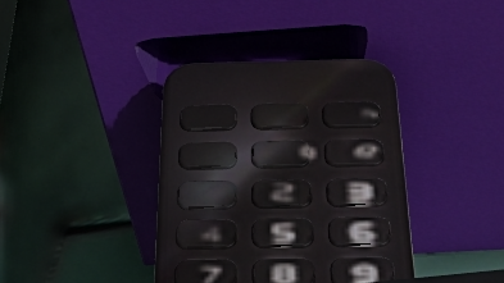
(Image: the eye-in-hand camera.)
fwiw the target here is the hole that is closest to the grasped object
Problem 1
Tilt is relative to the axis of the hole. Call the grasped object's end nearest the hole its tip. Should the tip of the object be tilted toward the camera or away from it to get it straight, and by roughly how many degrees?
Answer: Away from the camera, 4°

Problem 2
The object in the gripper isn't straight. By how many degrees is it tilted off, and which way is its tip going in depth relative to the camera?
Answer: 4°, tip toward the camera

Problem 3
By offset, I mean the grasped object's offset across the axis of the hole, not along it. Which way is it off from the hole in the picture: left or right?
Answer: Right

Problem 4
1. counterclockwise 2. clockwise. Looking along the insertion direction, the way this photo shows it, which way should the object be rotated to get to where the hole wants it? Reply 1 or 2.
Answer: 1

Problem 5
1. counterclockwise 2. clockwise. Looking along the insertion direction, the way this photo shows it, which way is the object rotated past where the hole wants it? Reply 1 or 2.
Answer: 2

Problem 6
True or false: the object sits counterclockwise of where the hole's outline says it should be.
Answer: False.

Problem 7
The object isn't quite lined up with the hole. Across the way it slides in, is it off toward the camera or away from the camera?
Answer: away

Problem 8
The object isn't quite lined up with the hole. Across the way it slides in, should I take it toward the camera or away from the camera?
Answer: toward
